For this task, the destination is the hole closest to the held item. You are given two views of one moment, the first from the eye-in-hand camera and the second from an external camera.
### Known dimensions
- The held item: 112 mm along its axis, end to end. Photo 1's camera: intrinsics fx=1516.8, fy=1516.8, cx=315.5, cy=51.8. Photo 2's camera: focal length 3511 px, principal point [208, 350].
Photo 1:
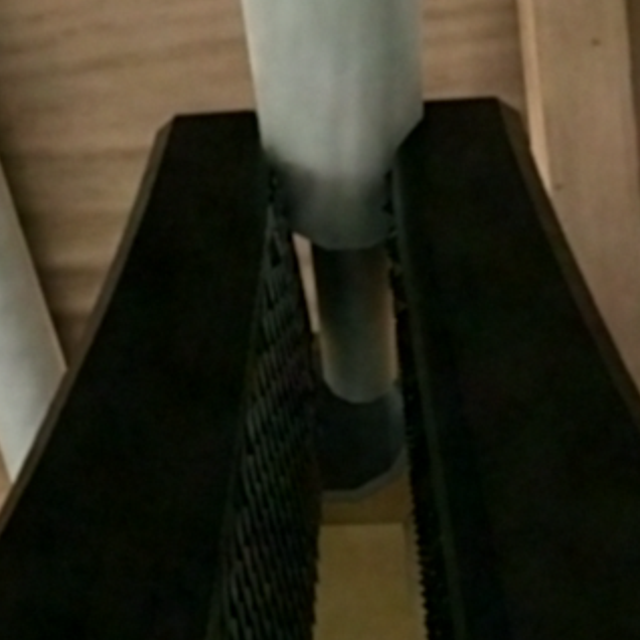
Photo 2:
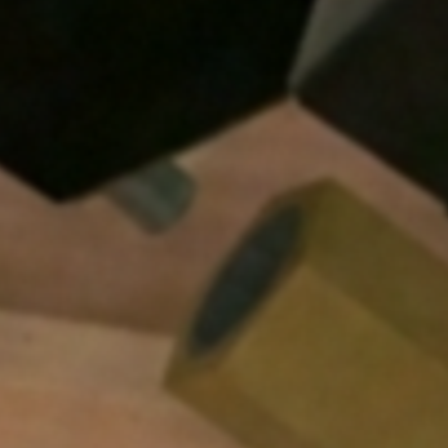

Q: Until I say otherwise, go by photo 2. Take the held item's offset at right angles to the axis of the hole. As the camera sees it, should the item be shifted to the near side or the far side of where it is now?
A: the near side

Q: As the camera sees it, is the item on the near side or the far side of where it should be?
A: the far side

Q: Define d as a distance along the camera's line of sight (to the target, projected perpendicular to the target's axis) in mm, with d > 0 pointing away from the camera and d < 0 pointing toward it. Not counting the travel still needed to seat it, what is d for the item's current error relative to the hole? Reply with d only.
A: 2

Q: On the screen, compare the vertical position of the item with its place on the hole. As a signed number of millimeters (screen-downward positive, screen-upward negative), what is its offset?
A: -1 mm

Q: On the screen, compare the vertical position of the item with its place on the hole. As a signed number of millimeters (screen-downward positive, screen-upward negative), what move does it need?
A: +1 mm

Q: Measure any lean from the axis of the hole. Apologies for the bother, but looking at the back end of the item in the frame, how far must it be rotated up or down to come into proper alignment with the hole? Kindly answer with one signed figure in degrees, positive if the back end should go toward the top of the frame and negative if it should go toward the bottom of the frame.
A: -5°

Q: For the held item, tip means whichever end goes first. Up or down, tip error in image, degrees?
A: Down 5°

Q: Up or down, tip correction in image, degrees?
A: Up 5°

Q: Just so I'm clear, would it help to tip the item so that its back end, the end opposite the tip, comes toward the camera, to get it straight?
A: No
